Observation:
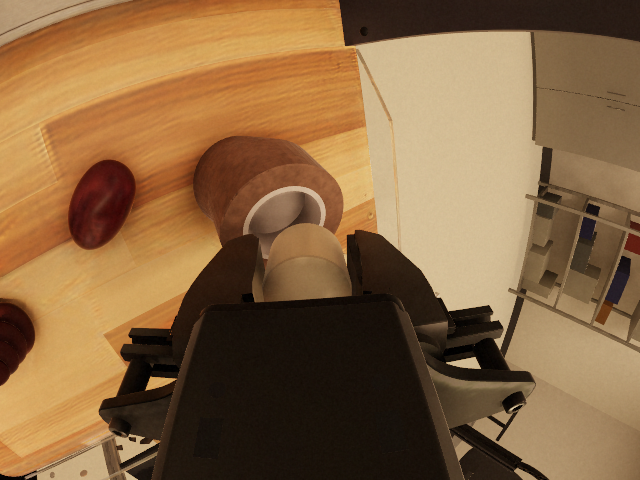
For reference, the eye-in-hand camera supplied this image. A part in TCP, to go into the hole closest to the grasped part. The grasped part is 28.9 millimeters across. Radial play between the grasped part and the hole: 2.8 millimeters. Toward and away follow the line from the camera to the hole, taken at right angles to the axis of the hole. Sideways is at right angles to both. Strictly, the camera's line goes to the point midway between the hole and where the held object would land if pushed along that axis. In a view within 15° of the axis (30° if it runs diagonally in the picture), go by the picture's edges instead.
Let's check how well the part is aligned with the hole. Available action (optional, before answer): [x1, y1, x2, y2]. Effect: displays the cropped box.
[210, 110, 410, 310]
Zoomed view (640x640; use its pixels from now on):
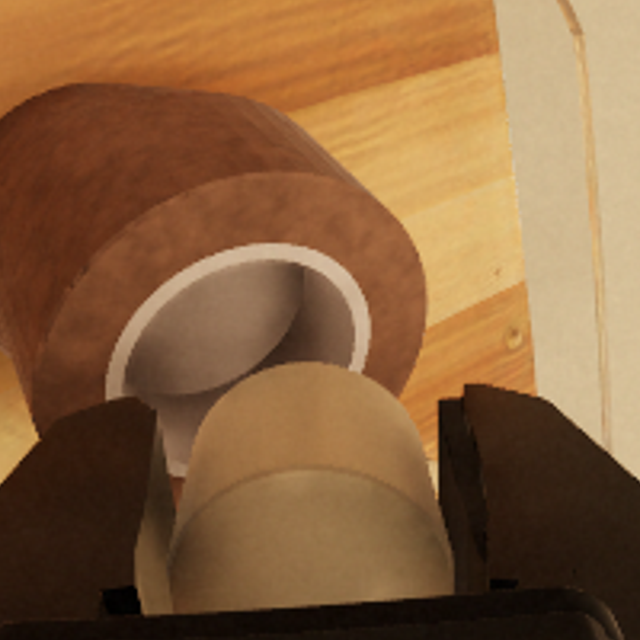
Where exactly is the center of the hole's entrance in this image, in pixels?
(243, 369)
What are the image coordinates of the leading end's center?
(308, 470)
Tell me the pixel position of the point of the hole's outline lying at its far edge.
(289, 440)
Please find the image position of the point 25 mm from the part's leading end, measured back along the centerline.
(309, 575)
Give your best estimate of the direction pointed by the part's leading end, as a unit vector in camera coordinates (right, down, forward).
[-0.05, -0.38, 0.93]
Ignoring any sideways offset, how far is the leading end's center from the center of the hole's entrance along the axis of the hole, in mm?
21 mm
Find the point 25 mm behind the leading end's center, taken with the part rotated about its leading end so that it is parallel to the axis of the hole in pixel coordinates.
(403, 616)
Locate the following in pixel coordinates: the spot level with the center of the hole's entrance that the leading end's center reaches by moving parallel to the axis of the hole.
(244, 372)
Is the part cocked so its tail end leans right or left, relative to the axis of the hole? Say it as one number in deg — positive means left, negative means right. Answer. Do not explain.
13
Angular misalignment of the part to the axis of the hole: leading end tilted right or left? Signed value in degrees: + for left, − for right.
-13
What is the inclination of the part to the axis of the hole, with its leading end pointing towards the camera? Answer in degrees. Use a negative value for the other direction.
-28
